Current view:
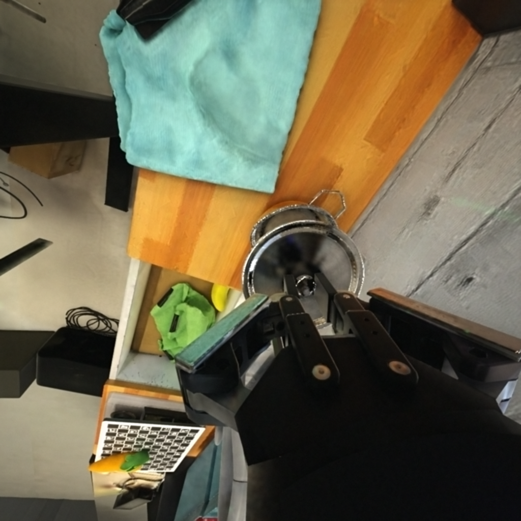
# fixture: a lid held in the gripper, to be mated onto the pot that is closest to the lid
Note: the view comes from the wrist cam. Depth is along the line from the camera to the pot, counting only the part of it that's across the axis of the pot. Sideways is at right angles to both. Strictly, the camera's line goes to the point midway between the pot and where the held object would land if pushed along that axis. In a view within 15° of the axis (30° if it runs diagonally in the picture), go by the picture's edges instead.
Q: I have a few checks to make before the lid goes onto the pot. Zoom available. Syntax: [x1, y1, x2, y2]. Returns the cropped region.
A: [210, 160, 430, 380]
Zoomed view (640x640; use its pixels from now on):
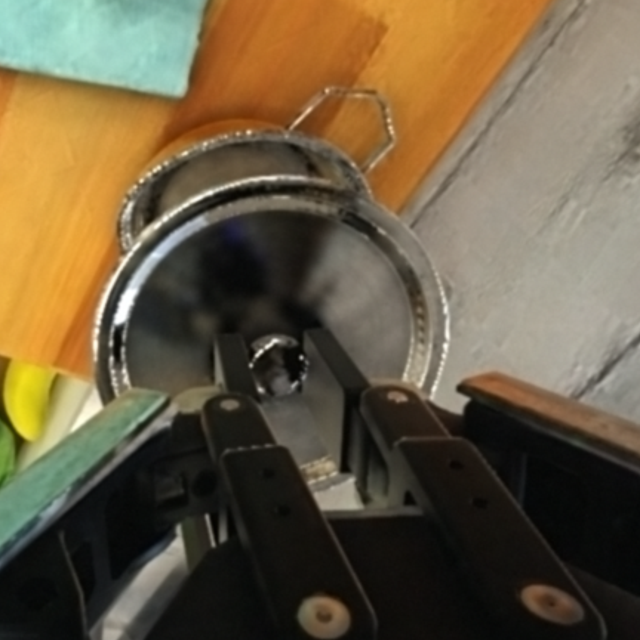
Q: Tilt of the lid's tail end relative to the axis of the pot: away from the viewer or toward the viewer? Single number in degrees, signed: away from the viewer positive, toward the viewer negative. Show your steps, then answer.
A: If it were straight, the lid would be seen about 40° from end-on
It's seen about 27° from end-on
Its tail end leans 40 - 27 = 13° toward the viewer, so its leading end points away from the viewer
=> -13
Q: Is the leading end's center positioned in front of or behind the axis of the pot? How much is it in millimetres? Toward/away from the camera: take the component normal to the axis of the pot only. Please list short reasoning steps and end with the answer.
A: Leading end at (267, 349), pot at (246, 251)
Gap along the axis ≈ 73.0 mm
Pushed straight on, it lands at (226, 232)
Its miss has a component of 24.5 px toward the viewer
Scale that way ≈ 2.25 px/mm
Offset = 24.5 / 2.25 = 10.9 mm
=> 10.9 mm in front
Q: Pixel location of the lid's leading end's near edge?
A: (213, 213)
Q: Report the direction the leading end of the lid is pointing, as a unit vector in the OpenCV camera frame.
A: [-0.01, -0.32, 0.95]
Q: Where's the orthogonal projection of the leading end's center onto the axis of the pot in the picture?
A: (294, 371)
